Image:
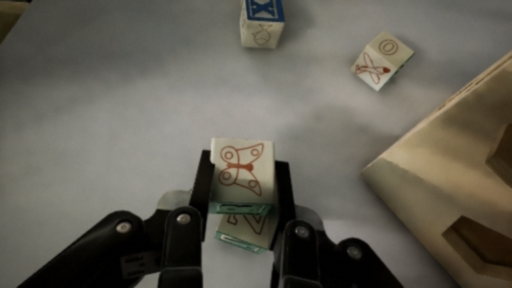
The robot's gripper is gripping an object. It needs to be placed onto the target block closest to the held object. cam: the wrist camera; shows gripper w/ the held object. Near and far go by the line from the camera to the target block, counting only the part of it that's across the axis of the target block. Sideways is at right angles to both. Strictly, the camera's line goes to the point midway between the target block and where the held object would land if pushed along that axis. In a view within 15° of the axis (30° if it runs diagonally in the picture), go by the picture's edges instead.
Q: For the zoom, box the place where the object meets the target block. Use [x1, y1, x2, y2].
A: [150, 118, 320, 288]
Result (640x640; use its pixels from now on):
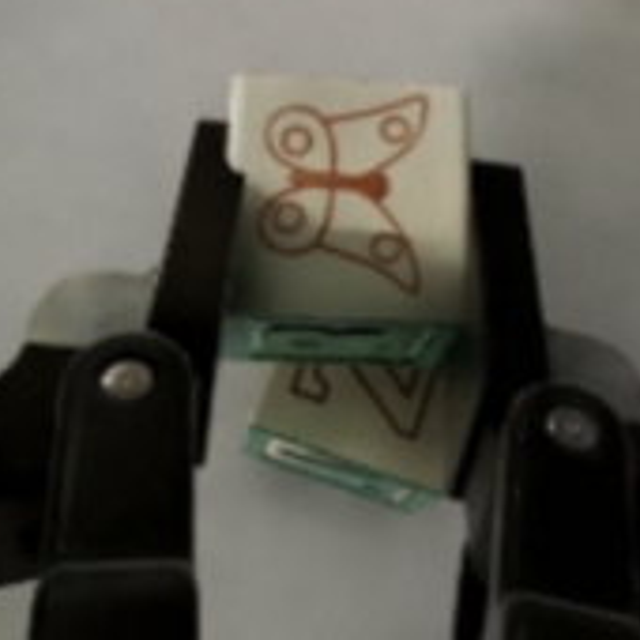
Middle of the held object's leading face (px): (330, 258)
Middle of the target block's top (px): (380, 356)
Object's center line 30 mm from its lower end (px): (352, 192)
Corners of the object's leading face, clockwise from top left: (232, 153), (431, 164), (433, 369), (218, 363)
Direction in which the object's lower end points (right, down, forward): [-0.15, 0.39, 0.91]
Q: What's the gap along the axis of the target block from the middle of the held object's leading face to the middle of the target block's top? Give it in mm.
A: Hard to tell when looking along the axis: roughly 0 to 16 mm. A look from the side would settle it.
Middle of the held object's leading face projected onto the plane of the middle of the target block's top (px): (326, 270)
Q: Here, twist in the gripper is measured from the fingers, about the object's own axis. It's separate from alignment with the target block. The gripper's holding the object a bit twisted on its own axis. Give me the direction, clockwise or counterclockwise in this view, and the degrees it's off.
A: Counterclockwise, 5°
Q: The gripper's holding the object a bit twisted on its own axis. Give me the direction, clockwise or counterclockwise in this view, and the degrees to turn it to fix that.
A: Clockwise, 5°
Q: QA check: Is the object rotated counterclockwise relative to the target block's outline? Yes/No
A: Yes
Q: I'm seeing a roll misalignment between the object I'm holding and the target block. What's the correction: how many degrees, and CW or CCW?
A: 18° CW
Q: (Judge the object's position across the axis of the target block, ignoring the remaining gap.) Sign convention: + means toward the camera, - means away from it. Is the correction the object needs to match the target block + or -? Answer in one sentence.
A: The correction is +.
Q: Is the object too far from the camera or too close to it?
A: Too far from the camera, by 8.5 mm.
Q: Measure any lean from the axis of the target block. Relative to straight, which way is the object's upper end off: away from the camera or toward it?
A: Its upper end is off toward the camera.
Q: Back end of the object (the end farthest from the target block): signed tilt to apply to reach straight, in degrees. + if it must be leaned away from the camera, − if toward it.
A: 2°
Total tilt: 2 degrees
